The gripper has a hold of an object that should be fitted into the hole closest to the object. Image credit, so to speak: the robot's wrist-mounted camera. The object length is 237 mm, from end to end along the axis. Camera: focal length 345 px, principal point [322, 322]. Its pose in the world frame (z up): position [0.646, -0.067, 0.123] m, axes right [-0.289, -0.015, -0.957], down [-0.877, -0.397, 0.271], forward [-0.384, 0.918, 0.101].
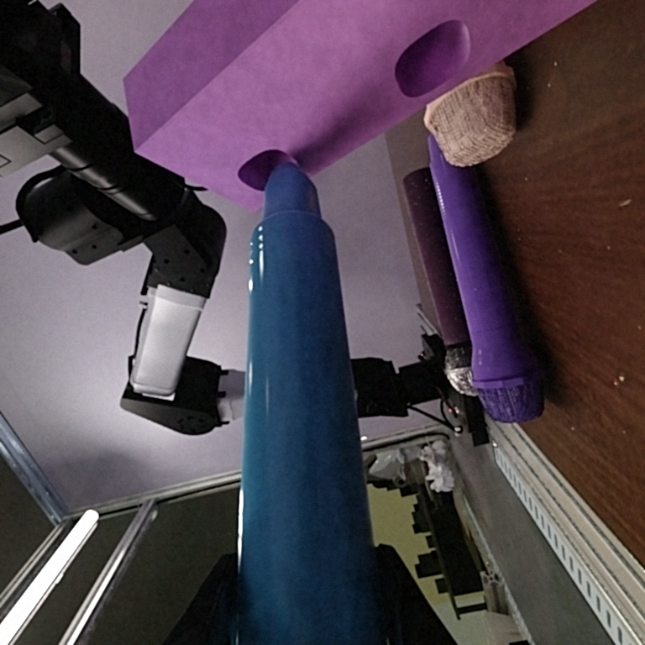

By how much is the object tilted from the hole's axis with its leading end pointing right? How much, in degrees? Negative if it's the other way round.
9
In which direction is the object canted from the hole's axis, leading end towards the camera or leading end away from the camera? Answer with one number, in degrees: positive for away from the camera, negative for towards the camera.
17
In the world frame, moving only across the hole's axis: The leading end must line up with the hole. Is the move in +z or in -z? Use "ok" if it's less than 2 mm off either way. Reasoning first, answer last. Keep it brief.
Move right ≈ -8.4 mm, along [-0.07, 0.10, -0.99]
Move away from the camera ≈ -2.6 mm, along [-0.56, 0.82, 0.12]
z: -8.4 × -0.99 + -2.6 × 0.12 = 8.0 mm
So: +z
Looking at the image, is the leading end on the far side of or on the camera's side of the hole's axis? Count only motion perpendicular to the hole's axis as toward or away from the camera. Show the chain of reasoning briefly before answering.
Leading end at [290, 178], hole at [269, 172]
Gap along the axis ≈ 3.8 mm
Pushed straight in, it lands at [288, 171]
Its miss has a component of 3.9 px away from the camera
Scale that way ≈ 1.49 px/mm
Offset = 3.9 / 1.49 = 2.6 mm
So: far side
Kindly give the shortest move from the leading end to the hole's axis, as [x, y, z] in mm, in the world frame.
[2.0, -2.9, 8.1]
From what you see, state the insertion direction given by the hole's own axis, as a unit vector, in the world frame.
[0.82, 0.57, 0.00]
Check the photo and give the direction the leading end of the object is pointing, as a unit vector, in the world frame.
[0.61, 0.78, -0.12]
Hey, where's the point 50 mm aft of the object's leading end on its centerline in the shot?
[294, 270]
